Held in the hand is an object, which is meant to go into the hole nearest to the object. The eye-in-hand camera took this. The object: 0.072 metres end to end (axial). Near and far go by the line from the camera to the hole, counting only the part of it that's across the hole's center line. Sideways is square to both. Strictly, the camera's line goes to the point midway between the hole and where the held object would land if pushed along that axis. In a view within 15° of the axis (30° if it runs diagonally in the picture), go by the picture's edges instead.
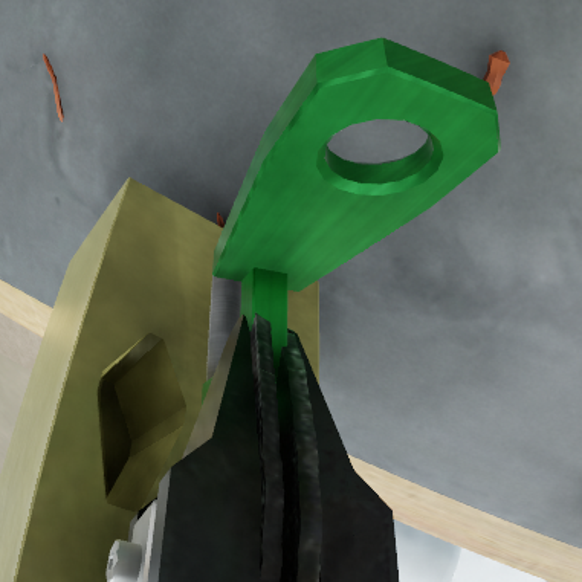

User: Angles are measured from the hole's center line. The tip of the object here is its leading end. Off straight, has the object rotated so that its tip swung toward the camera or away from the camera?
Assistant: Away from the camera
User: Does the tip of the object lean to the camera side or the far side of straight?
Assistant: It leans to the far side, by 19°.
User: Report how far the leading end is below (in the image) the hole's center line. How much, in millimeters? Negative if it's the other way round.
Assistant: -4.2
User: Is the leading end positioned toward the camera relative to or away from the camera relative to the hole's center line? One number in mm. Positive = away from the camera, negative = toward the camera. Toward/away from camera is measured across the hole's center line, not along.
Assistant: 20.9
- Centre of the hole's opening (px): (140, 415)
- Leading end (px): (220, 326)
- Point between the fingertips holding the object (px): (261, 318)
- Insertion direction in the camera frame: [-0.57, 0.51, 0.64]
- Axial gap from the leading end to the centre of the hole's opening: 10.6 mm
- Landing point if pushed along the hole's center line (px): (193, 348)
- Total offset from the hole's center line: 21.4 mm
